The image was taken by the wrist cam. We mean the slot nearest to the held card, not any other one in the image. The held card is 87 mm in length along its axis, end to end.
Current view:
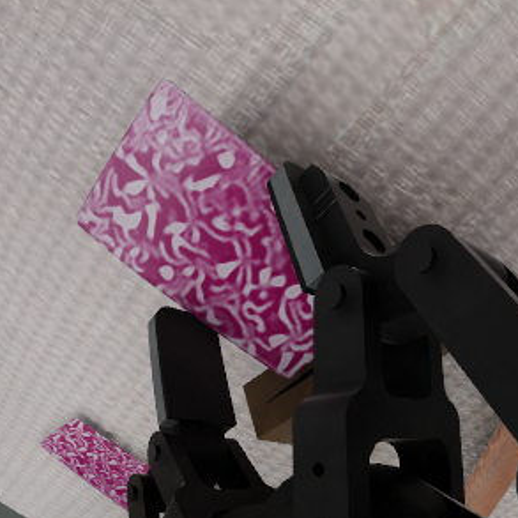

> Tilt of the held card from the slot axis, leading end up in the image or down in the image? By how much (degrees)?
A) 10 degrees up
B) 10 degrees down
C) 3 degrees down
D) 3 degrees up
B
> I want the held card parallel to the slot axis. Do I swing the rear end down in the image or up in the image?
Down
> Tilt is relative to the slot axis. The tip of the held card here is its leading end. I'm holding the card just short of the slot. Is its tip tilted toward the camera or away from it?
Toward the camera.
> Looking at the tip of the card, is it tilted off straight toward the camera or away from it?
Toward
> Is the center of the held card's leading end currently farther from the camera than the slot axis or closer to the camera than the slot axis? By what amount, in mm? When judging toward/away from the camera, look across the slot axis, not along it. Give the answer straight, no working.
6 mm closer
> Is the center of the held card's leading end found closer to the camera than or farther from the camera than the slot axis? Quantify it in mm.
6 mm closer
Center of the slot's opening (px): [340, 352]
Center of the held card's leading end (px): [345, 332]
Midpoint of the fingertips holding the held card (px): [236, 265]
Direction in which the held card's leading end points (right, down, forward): [0.73, 0.61, 0.30]
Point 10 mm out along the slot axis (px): [323, 344]
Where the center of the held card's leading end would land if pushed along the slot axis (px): [362, 340]
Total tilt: 29 degrees
